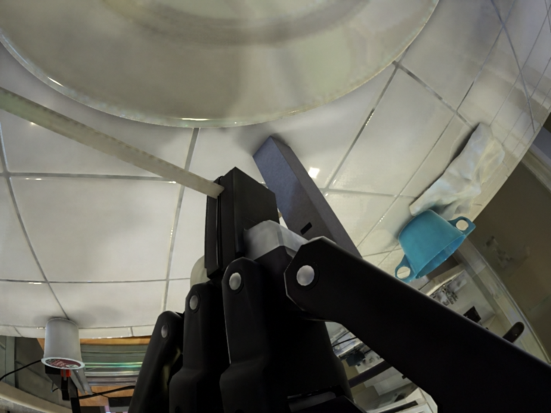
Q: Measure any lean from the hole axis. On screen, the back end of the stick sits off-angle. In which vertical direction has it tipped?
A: Up
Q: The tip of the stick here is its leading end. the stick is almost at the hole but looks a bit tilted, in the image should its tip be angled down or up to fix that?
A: its tip should be angled up.
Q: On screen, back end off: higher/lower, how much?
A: Higher, 3°
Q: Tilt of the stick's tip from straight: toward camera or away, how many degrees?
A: Away, 6°
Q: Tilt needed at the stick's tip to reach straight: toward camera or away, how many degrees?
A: Toward, 6°
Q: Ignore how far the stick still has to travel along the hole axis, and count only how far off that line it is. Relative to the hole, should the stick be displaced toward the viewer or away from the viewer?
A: Toward the viewer
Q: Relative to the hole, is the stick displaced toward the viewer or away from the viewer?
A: Away from the viewer
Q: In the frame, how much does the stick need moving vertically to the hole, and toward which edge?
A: 1 mm, toward the bottom edge
